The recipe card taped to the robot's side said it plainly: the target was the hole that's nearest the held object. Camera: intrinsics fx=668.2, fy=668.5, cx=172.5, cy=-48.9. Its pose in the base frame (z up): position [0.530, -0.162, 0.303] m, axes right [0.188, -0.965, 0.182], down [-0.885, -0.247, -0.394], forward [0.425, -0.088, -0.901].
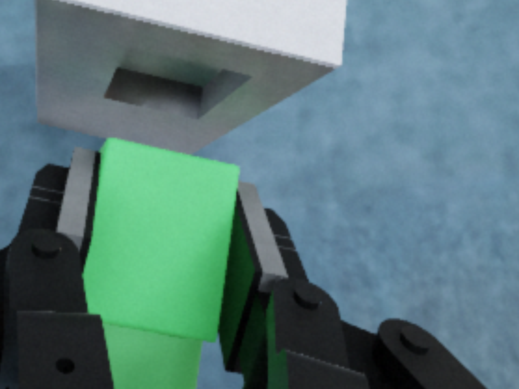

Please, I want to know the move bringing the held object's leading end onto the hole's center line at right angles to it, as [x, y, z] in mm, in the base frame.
[0.0, -0.5, -4.4]
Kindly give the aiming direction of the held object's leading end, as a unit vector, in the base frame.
[1.00, 0.00, -0.01]
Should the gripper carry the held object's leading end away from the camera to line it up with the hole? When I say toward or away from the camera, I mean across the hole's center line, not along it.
Yes
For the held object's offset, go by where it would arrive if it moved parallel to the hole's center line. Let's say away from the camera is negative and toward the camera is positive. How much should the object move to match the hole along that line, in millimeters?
-4 mm
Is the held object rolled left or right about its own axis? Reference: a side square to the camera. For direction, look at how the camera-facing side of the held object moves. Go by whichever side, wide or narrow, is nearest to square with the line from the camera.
Right
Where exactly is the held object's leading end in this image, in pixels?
x=152, y=165
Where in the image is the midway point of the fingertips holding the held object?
x=155, y=215
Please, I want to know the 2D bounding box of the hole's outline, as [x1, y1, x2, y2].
[103, 45, 253, 119]
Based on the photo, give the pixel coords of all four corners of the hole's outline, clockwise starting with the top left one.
x=126, y=45, x=253, y=76, x=197, y=119, x=103, y=97
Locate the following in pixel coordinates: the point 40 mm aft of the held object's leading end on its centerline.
x=120, y=334
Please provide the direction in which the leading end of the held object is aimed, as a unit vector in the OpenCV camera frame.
[0.18, -0.88, 0.43]
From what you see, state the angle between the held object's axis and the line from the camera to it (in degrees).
82°
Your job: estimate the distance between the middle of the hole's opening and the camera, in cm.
19.6 cm
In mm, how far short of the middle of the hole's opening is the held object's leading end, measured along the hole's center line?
22 mm
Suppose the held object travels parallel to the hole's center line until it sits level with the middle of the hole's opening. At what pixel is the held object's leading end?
x=168, y=84
